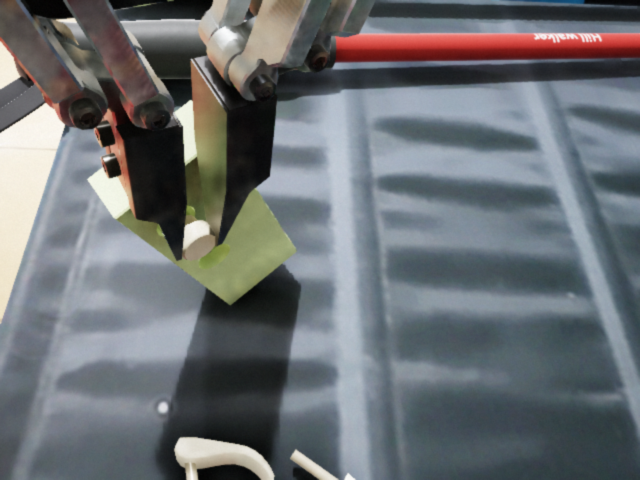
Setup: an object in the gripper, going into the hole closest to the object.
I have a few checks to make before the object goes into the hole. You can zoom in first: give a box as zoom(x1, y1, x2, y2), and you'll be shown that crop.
zoom(140, 180, 240, 280)
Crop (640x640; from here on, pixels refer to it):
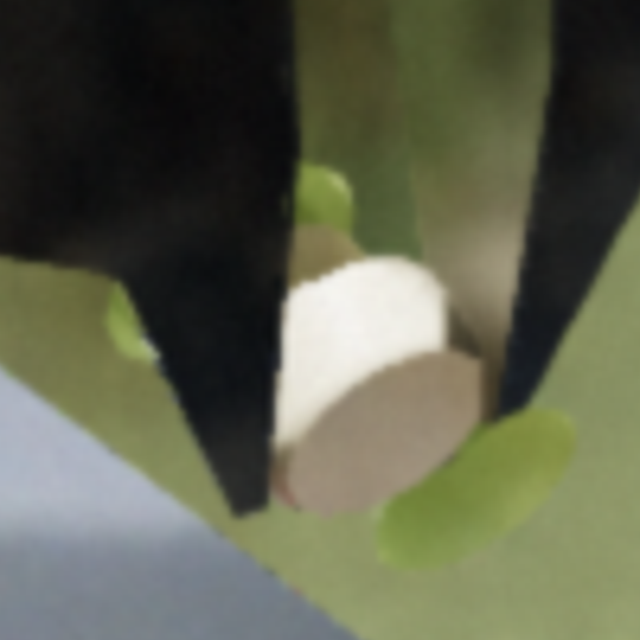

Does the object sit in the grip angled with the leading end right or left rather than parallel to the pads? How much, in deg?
left, 7°

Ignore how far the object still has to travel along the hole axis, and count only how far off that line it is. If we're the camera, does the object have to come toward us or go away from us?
away from us

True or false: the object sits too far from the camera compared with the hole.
False
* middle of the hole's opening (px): (233, 265)
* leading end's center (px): (279, 286)
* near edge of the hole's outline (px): (185, 202)
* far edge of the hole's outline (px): (277, 324)
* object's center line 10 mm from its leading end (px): (389, 433)
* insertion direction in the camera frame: [-0.61, -0.70, 0.38]
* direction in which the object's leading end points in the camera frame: [-0.60, -0.69, 0.40]

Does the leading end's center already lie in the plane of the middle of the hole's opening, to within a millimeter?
no
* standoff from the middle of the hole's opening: 4.6 mm
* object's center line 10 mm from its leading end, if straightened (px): (391, 434)
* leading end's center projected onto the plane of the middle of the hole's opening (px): (229, 219)
